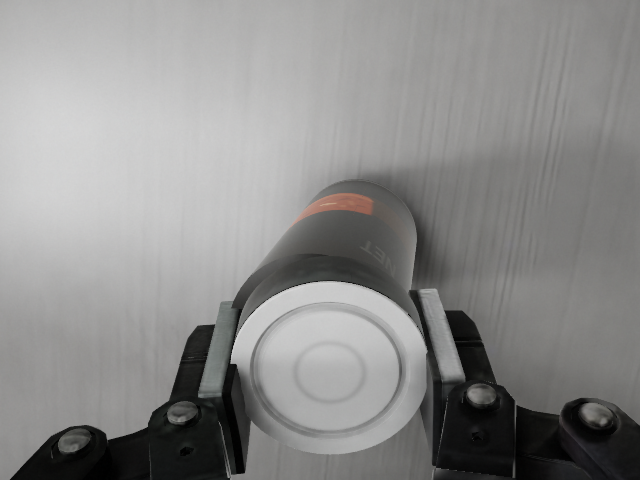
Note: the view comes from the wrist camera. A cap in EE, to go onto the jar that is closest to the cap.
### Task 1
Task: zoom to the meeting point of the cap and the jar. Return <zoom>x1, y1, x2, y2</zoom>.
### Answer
<zoom>210, 110, 580, 480</zoom>
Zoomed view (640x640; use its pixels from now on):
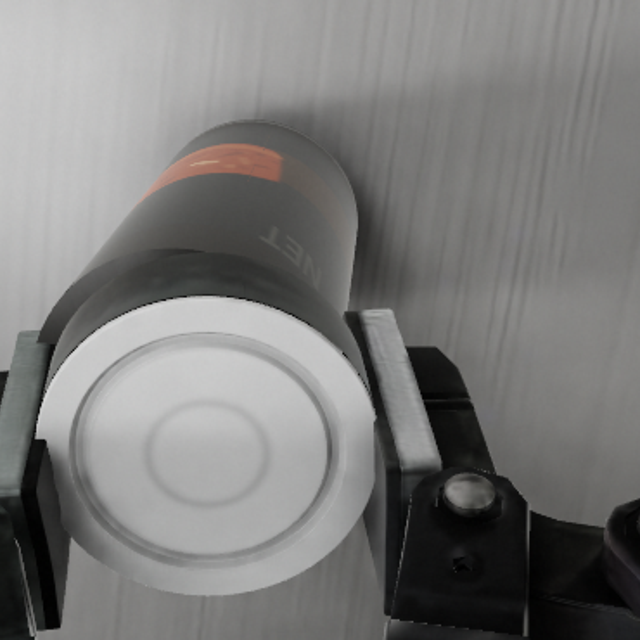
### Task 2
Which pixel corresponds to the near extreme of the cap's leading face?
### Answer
(262, 260)
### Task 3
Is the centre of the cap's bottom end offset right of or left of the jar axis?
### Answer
Right
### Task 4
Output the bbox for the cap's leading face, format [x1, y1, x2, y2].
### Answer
[48, 252, 367, 532]
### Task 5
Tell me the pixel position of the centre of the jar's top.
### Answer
(179, 397)
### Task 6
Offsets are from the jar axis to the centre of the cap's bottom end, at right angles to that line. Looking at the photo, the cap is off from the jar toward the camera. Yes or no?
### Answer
Yes
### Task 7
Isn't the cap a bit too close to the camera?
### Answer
Yes
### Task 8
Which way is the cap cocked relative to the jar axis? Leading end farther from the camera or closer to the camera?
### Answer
Closer
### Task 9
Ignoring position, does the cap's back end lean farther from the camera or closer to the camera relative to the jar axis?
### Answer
Farther
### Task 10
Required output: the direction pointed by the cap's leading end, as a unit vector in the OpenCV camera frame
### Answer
[0.01, -0.38, 0.93]
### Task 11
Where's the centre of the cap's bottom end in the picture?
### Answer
(207, 399)
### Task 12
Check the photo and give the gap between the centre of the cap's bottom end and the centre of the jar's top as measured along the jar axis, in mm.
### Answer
3.8 mm
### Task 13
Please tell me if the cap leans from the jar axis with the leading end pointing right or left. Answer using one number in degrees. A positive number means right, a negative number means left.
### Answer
-10
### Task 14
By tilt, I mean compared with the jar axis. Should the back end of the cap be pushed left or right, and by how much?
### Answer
Left, 10°
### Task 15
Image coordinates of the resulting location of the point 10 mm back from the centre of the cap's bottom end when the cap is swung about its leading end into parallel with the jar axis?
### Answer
(195, 434)
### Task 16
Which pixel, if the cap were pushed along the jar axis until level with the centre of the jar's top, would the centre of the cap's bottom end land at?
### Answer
(211, 387)
